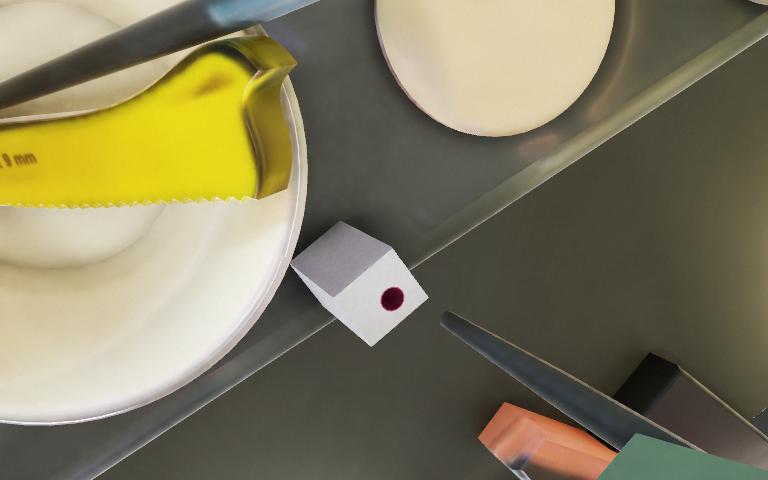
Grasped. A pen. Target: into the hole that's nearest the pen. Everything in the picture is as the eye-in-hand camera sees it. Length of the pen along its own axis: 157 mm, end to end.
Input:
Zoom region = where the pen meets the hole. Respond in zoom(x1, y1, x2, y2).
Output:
zoom(360, 250, 530, 420)
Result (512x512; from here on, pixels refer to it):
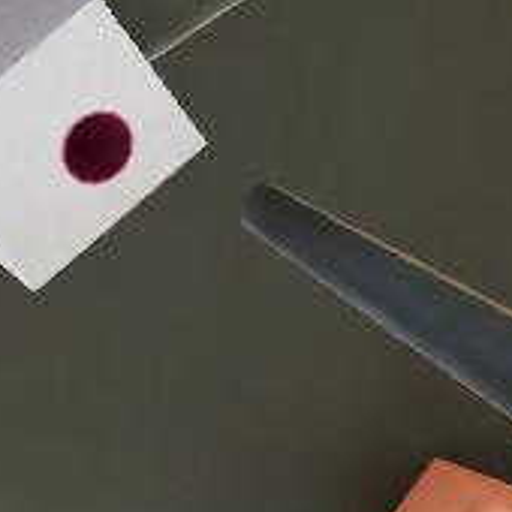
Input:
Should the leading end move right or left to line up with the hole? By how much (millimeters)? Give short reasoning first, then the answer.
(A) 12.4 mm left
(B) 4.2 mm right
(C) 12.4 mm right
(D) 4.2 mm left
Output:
Leading end at [257, 204], hole at [97, 147]
Gap along the axis ≈ 23.6 mm
Pushed straight in, it lands at [143, 133]
Its miss has a component of 46.1 px right
Scale that way ≈ 10.92 px/mm
Offset = 46.1 / 10.92 = 4.2 mm
So: D
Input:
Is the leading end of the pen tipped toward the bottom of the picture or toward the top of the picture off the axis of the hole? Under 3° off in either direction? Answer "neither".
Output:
neither
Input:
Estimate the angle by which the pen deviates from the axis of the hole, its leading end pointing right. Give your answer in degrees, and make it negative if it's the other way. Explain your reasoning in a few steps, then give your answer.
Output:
Leading end at [257, 204]
30 mm back along its center line: [461, 331]
If it were straight, that would be at [440, 318]
The difference has a component of 22.3 px right
At about 13.19 px/mm, that's 22.3 / 13.19 = 1.7 mm
Its rear end leans asin(1.7 / 30) = 3° that way, so its leading end points left
So: -3
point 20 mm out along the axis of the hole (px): [189, 208]
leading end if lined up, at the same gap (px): [207, 220]
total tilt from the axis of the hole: 4°
